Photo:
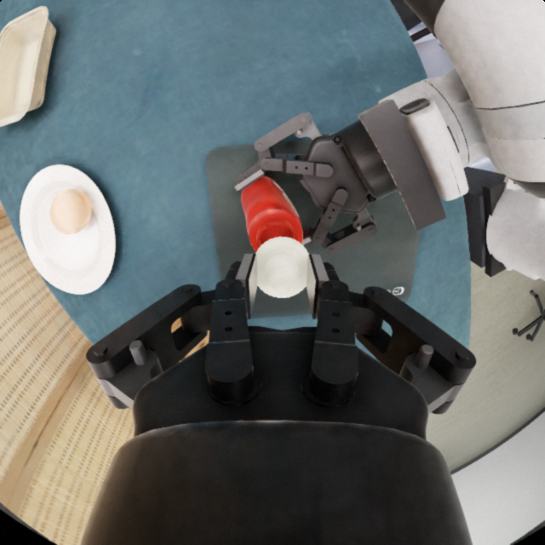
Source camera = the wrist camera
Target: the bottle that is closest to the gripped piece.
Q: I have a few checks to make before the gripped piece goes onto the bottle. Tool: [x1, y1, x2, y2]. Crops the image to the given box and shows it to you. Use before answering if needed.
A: [220, 180, 350, 310]
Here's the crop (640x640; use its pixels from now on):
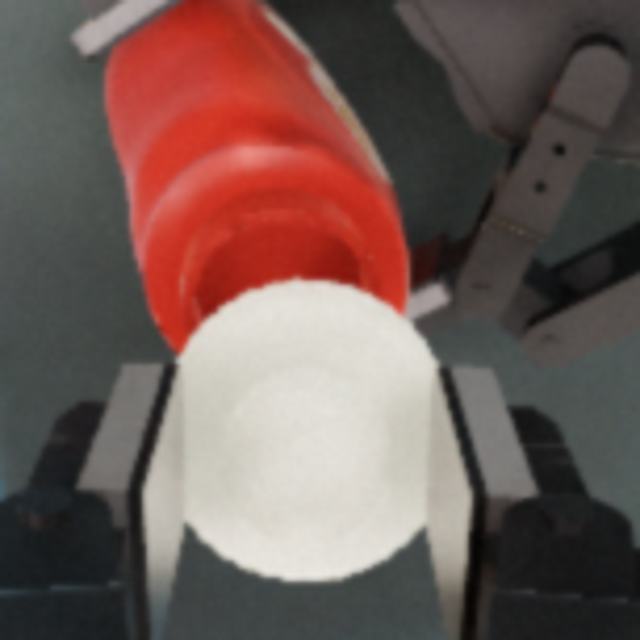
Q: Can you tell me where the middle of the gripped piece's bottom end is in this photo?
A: (306, 421)
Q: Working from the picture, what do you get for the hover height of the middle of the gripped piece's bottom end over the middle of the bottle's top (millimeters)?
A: 22 mm
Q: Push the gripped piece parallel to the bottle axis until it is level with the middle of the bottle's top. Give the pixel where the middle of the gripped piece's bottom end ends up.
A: (295, 362)
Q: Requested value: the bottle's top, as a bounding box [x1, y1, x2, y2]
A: [181, 207, 382, 397]
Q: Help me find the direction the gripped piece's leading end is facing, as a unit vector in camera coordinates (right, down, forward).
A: [0.04, -0.22, 0.98]
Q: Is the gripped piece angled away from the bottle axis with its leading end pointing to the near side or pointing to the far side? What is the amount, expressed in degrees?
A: Far side, 14 deg
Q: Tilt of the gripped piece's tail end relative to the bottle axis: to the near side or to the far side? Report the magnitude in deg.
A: Near side, 14 deg
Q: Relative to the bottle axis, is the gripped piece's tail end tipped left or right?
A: Left
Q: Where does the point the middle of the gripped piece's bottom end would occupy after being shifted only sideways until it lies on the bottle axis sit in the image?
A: (292, 358)
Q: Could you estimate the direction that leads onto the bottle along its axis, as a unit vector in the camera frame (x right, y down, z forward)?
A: [-0.05, -0.43, 0.90]
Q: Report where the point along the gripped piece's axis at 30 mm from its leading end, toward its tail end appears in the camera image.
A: (305, 472)
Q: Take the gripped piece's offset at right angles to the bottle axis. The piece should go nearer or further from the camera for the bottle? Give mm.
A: Nearer, 9 mm.
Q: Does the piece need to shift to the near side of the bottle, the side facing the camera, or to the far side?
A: near
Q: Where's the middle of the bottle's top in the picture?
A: (282, 304)
